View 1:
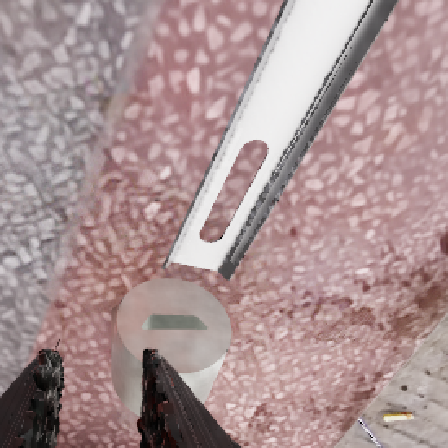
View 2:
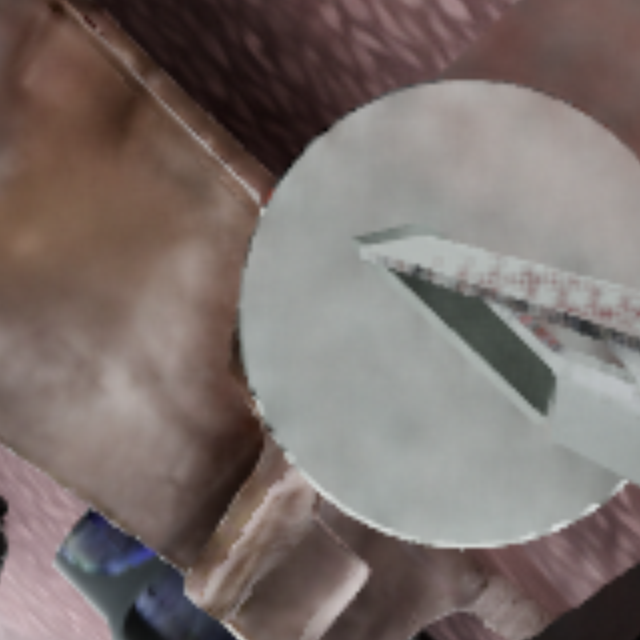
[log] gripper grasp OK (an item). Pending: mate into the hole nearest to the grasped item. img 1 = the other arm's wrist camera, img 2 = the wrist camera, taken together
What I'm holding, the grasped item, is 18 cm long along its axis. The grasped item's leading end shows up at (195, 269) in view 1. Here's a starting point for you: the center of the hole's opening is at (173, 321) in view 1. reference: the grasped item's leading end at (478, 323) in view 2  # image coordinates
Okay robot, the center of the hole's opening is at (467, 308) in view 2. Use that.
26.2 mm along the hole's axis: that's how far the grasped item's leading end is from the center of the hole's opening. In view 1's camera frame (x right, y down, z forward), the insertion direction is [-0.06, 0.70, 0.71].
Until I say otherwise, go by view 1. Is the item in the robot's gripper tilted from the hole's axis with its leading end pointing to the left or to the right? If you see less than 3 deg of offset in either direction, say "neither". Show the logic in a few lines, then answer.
Leading end at (195, 269)
50 mm back along its center line: (277, 113)
If it were straight, that would be at (236, 115)
The difference has a component of 40.6 px to the right
At about 4.63 px/mm, that's 40.6 / 4.63 = 8.8 mm
Its tail end leans asin(8.8 / 50) = 10° that way, so its leading end points to the left
So: left
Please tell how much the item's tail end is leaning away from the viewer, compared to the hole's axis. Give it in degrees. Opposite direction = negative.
+9
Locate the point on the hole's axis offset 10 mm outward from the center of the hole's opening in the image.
(178, 303)
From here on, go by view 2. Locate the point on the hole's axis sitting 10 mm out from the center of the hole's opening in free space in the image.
(461, 306)
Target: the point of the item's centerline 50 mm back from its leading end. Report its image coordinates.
(622, 379)
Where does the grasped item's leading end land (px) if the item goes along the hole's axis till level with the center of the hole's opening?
(492, 327)
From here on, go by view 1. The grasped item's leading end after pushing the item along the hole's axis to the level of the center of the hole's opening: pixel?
(181, 320)
